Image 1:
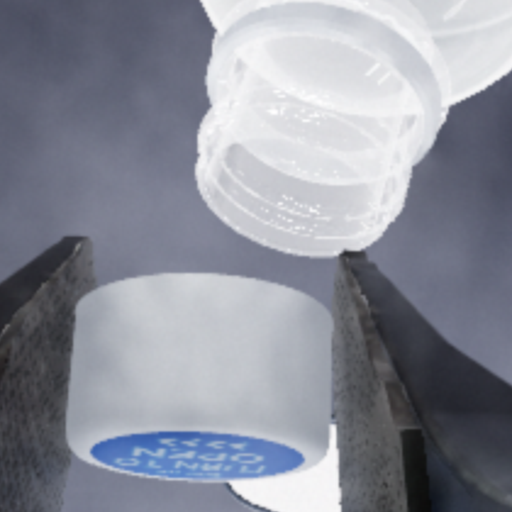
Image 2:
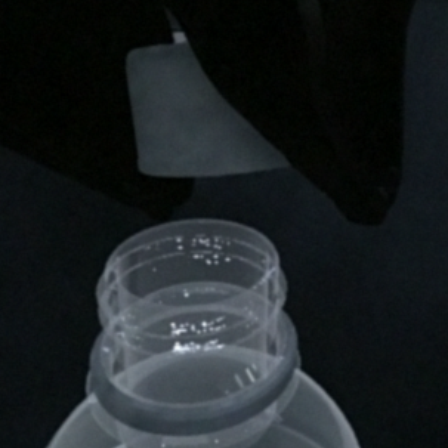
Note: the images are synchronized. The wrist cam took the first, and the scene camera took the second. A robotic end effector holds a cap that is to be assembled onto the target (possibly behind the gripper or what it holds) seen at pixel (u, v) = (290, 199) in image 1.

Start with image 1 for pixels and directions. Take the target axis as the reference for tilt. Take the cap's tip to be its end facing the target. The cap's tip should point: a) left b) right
b

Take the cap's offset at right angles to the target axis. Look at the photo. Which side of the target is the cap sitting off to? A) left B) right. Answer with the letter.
A

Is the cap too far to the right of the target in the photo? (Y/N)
N

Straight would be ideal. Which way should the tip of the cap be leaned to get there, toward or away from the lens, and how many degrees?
Away from the lens, 9°

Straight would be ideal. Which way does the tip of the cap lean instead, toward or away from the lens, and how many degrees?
Toward the lens, 9°

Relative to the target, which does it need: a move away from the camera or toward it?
toward
